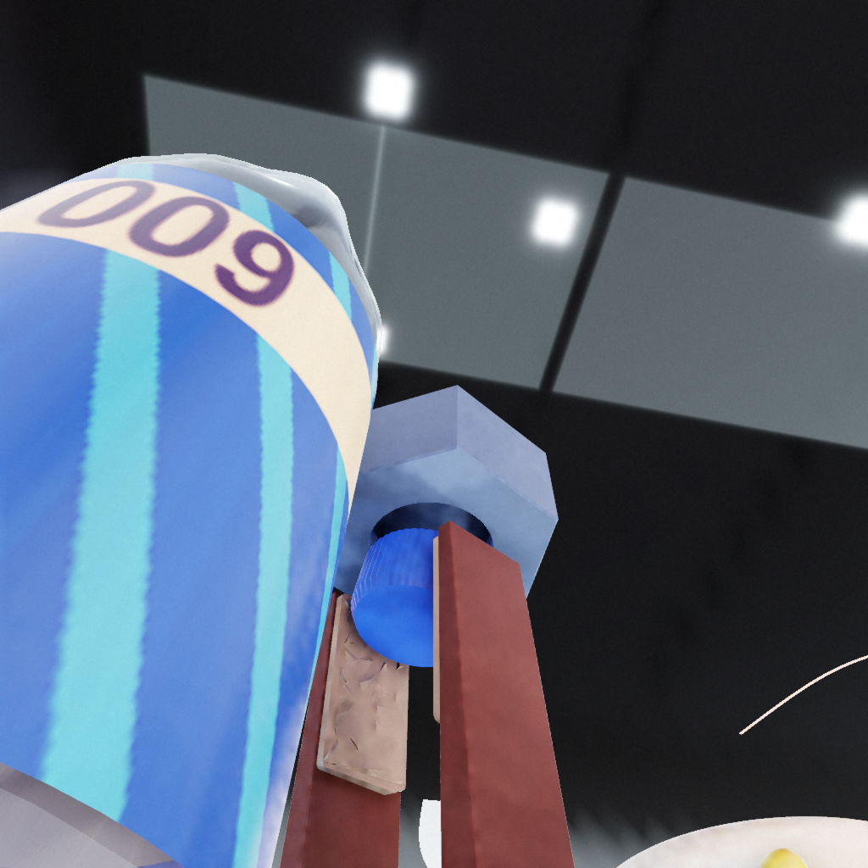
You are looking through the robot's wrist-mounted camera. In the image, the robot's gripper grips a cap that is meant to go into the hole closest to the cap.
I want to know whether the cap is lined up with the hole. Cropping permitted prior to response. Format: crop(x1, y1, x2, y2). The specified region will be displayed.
crop(290, 440, 530, 680)
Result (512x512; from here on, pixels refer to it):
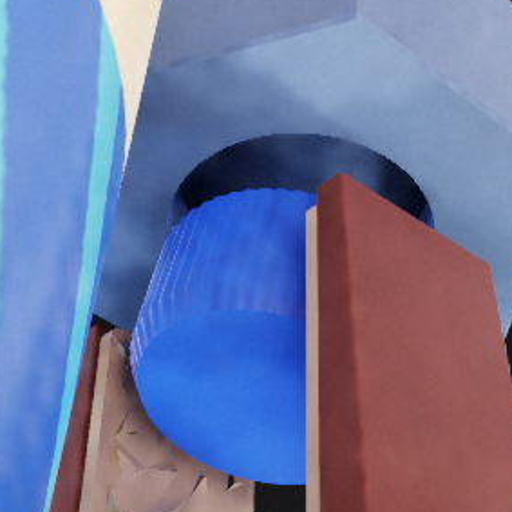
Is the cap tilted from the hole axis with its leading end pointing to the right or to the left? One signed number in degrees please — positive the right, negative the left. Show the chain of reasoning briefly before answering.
Leading end at (289, 288)
10 mm back along its center line: (273, 356)
If it were straight, that would be at (285, 358)
The difference has a component of 11.7 px to the left
At about 9.29 px/mm, that's 11.7 / 9.29 = 1.3 mm
Its back end leans asin(1.3 / 10) = 7° that way, so its leading end points to the right
Answer: 7
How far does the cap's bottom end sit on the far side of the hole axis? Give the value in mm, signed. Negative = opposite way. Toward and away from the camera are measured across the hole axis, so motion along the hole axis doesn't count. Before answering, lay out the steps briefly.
Leading end at (289, 288), hole at (300, 235)
Gap along the axis ≈ 5.5 mm
Pushed straight in, it lands at (292, 253)
Its miss has a component of 18.5 px further from the camera
Scale that way ≈ 6.13 px/mm
Offset = 18.5 / 6.13 = 3.0 mm
Answer: 3.0
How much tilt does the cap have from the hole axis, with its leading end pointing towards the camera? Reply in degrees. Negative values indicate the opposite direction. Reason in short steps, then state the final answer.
If it were straight, the cap would be seen about 47° from end-on
It's seen about 47° from end-on
Its back end leans 47 - 47 = 0°
Answer: 0
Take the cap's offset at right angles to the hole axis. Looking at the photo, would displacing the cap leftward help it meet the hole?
No
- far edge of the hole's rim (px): (295, 326)
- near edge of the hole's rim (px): (307, 133)
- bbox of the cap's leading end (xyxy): [160, 187, 422, 379]
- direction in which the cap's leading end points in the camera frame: [0.16, -0.55, 0.82]
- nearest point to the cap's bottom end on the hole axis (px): (298, 270)
